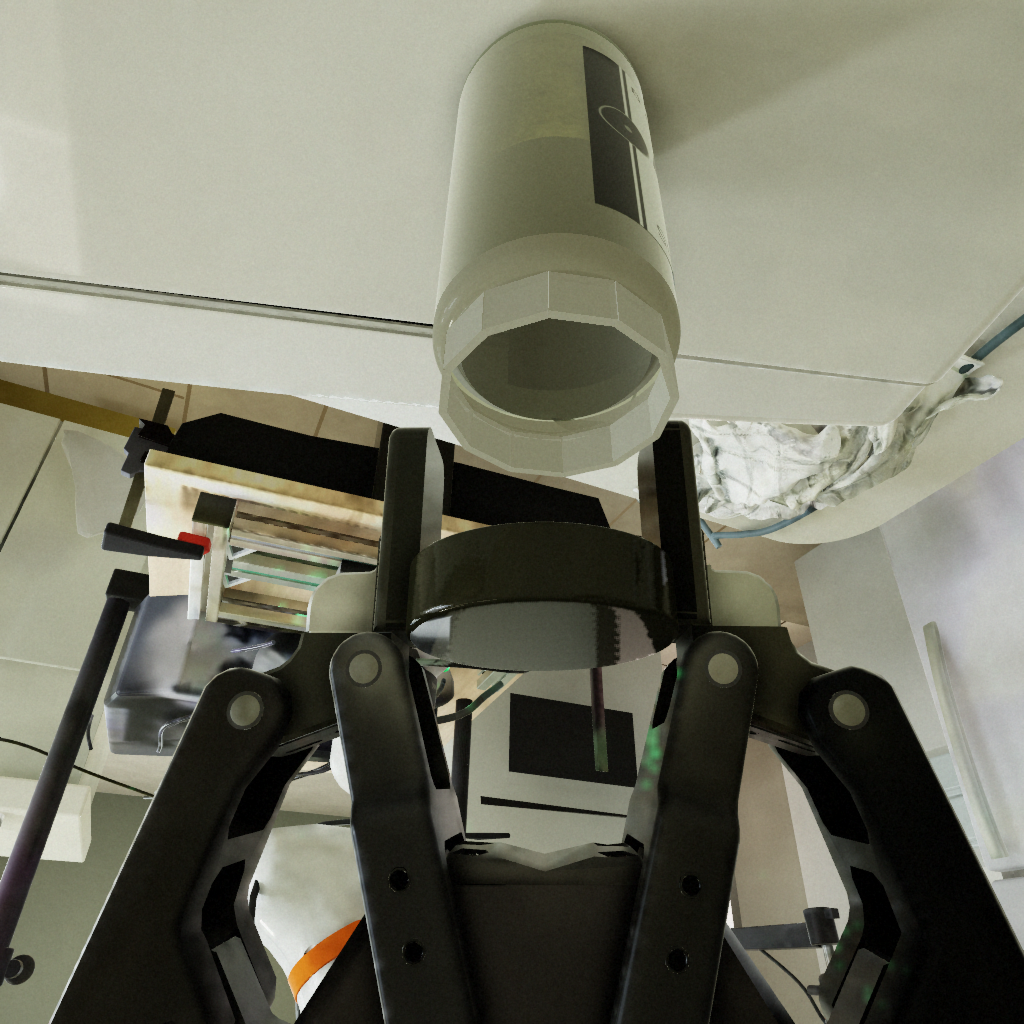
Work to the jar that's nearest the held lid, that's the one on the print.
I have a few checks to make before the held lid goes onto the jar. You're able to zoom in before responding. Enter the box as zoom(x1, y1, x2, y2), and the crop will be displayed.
zoom(360, 210, 870, 720)
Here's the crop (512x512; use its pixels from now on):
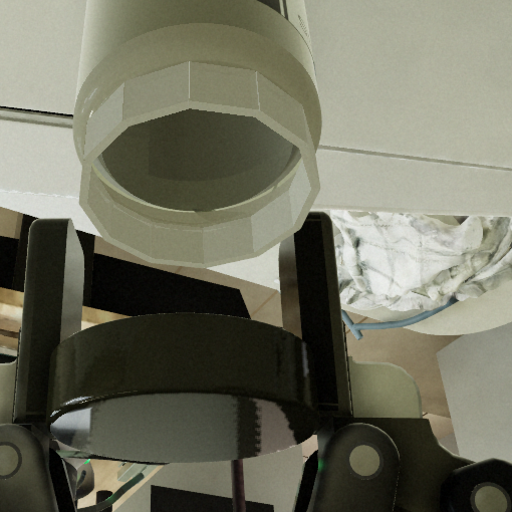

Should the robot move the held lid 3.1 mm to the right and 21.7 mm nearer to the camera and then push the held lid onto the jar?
No. Swing the held lid's back end 9° nearer to the camera, pivoting on its leading end. Then make that move, and guide it straight on.

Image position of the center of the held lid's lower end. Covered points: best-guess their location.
(181, 366)

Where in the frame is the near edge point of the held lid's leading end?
(178, 312)

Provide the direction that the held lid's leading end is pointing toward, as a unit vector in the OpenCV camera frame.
[0.00, -0.90, 0.43]

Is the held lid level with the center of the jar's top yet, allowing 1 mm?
No

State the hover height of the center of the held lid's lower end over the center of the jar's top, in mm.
19.1 mm

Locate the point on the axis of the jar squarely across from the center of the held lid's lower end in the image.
(199, 293)

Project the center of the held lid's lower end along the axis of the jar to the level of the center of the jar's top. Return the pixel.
(180, 276)
